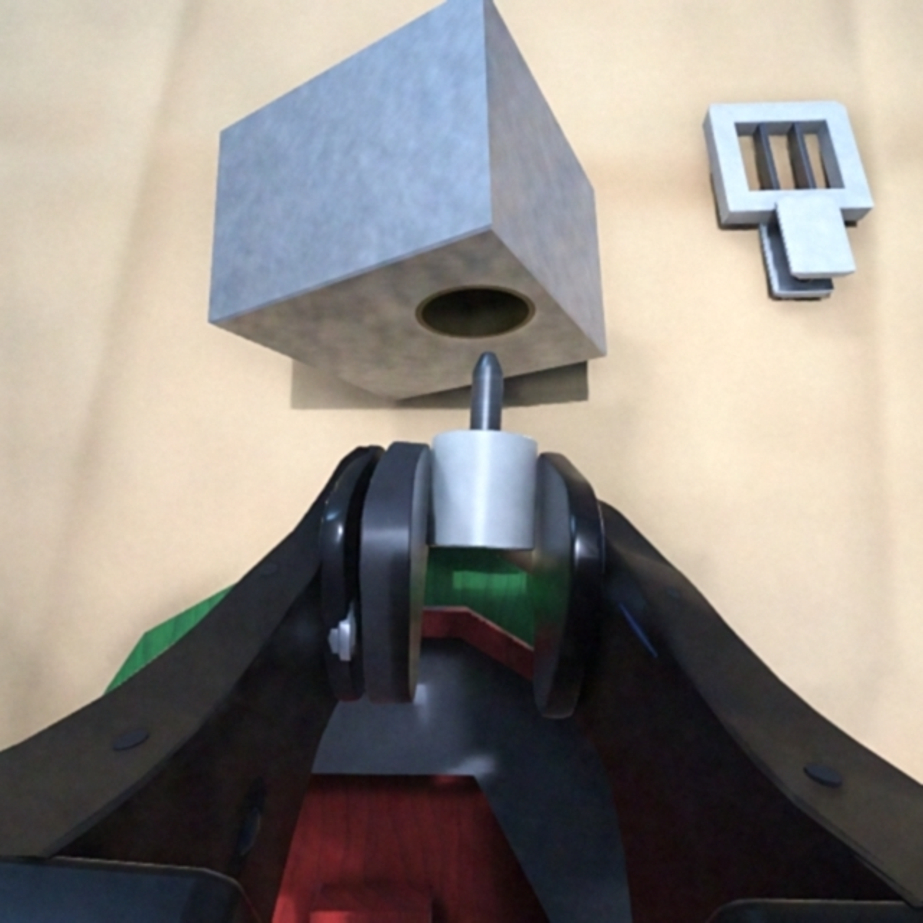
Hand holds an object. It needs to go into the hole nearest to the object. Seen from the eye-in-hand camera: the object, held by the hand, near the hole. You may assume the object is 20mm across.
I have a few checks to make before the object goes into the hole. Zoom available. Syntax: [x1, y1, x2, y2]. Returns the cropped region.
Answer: [220, 220, 660, 660]
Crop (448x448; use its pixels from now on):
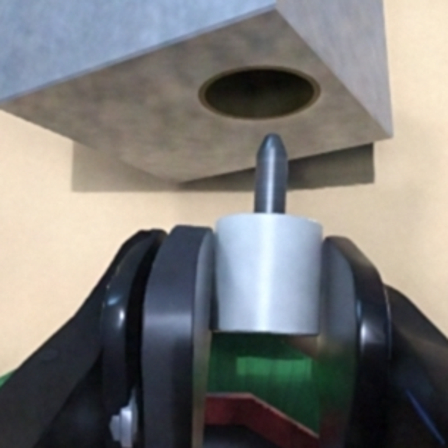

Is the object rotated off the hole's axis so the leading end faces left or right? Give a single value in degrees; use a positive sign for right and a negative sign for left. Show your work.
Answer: Leading end at [273, 135]
30 mm back along its center line: [265, 292]
If it were straight, that would be at [278, 291]
The difference has a component of 13.1 px left
At about 5.52 px/mm, that's 13.1 / 5.52 = 2.4 mm
Its tail end leans asin(2.4 / 30) = 5° that way, so its leading end points right
=> 5

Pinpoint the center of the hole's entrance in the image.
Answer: [259, 95]

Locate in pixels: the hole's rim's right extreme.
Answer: [314, 93]

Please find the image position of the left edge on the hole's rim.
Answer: [204, 98]

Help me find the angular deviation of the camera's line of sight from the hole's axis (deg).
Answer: 65°

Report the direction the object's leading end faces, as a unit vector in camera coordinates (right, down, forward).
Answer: [0.05, -0.99, 0.16]

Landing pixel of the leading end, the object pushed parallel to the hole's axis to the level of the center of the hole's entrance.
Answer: [271, 95]

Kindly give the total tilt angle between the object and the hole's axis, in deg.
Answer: 5°
